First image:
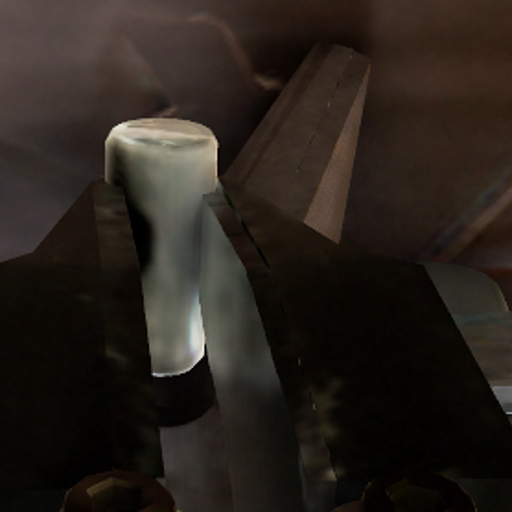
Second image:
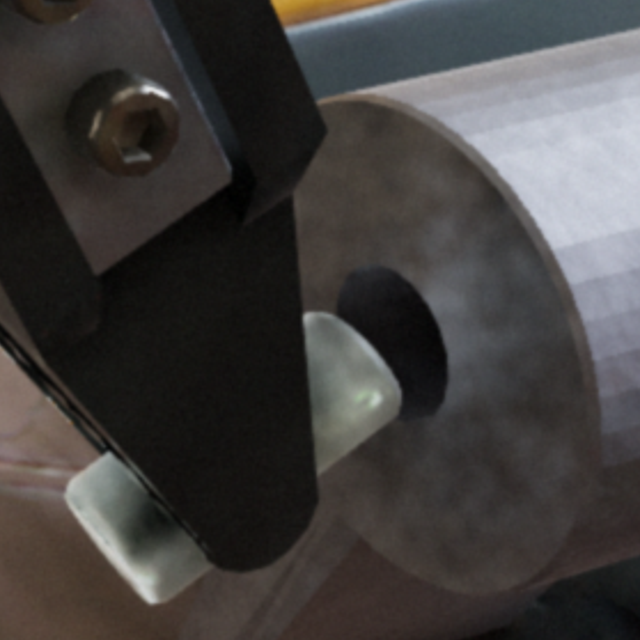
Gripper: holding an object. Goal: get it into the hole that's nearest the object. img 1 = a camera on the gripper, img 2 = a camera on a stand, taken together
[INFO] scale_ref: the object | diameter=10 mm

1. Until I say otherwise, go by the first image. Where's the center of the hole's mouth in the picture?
[162, 376]
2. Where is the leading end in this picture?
[156, 358]
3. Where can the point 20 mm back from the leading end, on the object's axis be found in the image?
[161, 157]
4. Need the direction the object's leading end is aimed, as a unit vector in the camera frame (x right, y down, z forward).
[0.00, 0.95, 0.30]
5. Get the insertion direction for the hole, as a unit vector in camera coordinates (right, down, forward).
[0.02, 0.71, 0.71]
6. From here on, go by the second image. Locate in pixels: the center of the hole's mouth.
[389, 343]
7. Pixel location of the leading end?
[360, 356]
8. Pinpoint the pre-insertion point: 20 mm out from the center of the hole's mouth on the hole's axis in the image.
[139, 408]
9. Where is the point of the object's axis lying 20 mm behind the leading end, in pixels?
[133, 528]
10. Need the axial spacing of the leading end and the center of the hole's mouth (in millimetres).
2.9 mm
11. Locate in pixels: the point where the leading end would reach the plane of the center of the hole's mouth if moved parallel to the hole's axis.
[395, 347]
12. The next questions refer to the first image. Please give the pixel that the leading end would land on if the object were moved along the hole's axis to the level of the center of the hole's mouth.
[156, 376]
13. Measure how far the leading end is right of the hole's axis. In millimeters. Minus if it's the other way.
-0.6
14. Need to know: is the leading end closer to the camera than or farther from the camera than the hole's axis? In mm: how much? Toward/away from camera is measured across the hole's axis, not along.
0.0 mm
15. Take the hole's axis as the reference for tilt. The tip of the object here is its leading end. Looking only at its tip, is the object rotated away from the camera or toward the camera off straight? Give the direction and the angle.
Toward the camera, 27°
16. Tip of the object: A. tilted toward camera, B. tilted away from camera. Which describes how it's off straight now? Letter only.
A
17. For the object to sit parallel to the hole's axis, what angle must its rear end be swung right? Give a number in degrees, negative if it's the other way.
1
